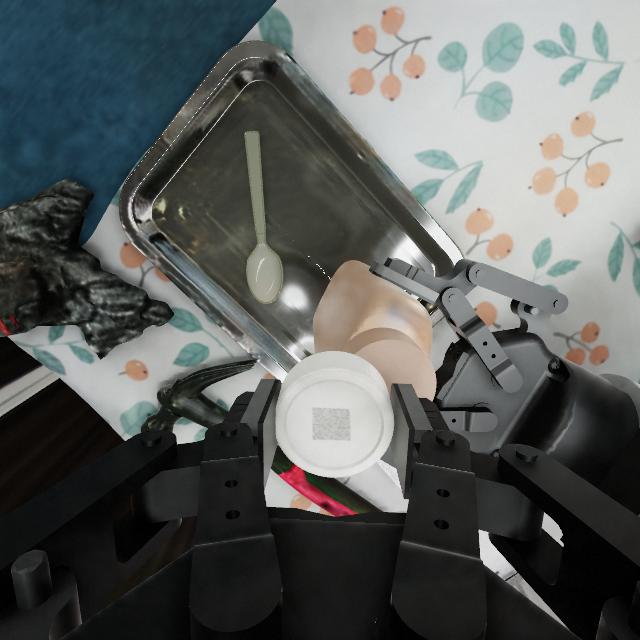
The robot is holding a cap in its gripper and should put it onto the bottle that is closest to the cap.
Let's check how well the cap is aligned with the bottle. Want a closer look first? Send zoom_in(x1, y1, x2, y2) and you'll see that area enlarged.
zoom_in(190, 210, 550, 570)
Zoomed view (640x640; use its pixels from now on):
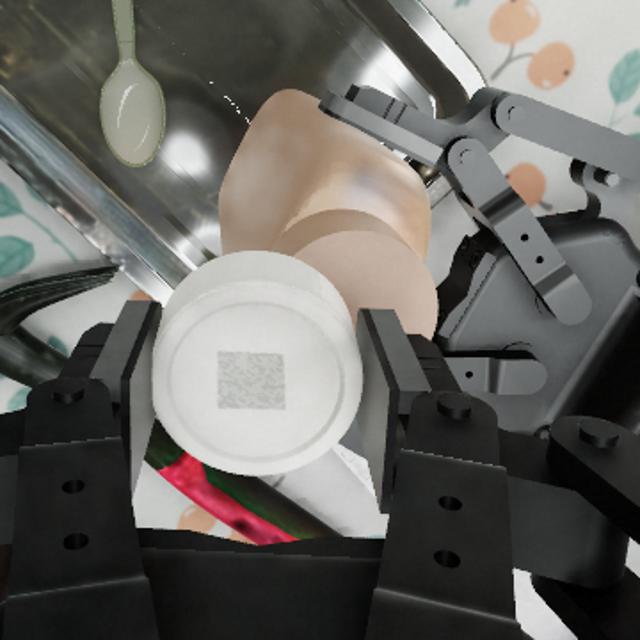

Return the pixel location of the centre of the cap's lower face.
(255, 342)

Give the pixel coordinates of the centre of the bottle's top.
(352, 313)

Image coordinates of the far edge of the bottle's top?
(375, 388)

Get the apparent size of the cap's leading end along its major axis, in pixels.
196 px

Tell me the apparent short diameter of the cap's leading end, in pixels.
179 px

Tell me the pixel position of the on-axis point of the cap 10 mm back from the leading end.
(255, 365)

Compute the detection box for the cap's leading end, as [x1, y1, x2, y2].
[158, 250, 353, 429]

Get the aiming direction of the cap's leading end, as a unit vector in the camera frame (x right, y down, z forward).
[0.03, -0.25, 0.97]

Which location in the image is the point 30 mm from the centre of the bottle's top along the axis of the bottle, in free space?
(384, 378)

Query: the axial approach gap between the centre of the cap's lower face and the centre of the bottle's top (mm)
2.9 mm

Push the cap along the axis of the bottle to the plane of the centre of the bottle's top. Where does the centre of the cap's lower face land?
(254, 337)

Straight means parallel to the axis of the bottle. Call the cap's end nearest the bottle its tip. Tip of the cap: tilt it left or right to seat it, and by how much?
Left by 4°
